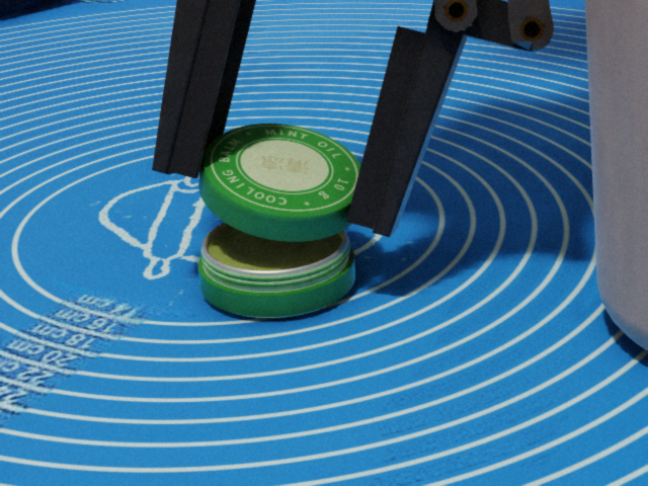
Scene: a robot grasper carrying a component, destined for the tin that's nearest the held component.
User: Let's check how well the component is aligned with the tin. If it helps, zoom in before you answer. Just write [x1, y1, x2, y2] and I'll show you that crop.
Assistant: [90, 100, 400, 410]
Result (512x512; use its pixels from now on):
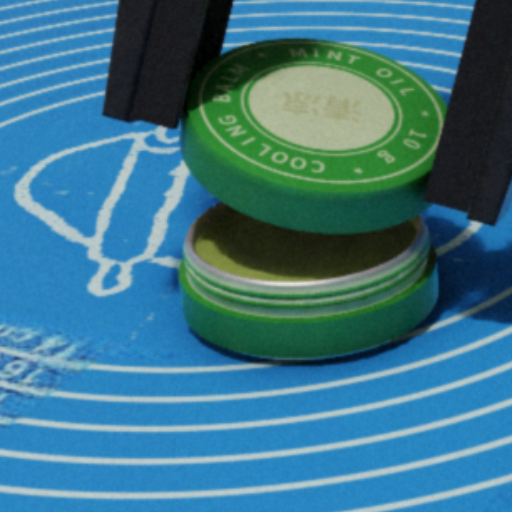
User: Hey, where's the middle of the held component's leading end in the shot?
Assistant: [315, 150]
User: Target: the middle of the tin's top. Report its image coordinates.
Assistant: [305, 229]
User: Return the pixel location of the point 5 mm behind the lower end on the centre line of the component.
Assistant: [318, 126]
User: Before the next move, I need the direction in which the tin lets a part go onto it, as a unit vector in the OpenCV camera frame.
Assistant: [0.05, 0.90, 0.43]
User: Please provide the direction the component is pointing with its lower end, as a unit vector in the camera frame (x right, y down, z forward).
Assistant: [-0.15, 0.78, 0.60]
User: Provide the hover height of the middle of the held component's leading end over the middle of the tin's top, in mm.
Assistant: 11.0 mm
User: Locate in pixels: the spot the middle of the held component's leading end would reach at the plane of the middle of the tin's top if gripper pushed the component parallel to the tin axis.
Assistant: [319, 208]
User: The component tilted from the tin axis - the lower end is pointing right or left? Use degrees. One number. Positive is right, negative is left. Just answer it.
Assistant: -10.4
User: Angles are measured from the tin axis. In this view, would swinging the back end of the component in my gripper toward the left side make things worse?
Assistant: No
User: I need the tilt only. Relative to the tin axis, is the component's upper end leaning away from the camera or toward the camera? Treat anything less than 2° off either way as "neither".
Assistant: Toward
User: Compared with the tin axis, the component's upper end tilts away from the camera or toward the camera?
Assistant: Toward
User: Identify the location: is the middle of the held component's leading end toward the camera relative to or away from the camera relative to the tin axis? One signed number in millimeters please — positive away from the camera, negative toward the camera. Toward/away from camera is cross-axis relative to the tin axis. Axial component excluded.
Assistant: 7.9
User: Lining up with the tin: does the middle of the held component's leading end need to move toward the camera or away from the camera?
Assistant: Toward
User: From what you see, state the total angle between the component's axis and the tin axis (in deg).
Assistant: 16.4°
